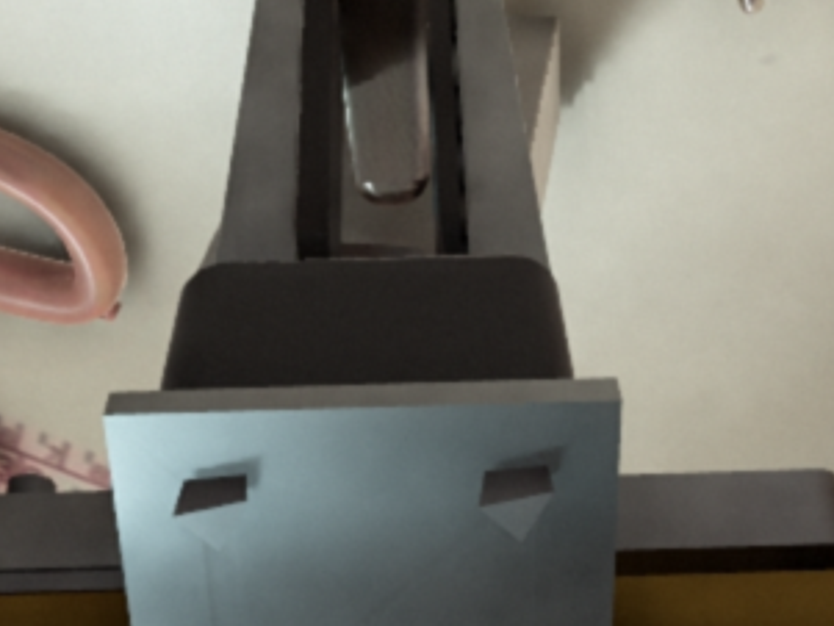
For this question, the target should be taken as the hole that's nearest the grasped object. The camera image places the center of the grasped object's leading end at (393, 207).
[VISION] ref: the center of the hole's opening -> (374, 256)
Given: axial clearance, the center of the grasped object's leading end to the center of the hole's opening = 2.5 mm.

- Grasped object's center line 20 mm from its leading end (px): (383, 69)
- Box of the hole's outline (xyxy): [321, 241, 426, 271]
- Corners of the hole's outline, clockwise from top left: (329, 241), (426, 247), (420, 271), (321, 264)
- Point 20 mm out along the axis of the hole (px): (361, 120)
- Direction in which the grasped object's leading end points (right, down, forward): [0.05, 0.85, 0.52]
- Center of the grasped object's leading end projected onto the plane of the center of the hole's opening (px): (395, 223)

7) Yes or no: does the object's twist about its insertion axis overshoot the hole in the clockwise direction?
No

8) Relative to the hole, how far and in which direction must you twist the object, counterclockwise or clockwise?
Twist it 12° clockwise.

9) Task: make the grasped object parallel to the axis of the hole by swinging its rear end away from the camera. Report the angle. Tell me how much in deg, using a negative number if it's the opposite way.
-1

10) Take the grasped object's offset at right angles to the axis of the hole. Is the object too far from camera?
Yes

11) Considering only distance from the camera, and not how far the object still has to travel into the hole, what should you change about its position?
Move it closer to the camera
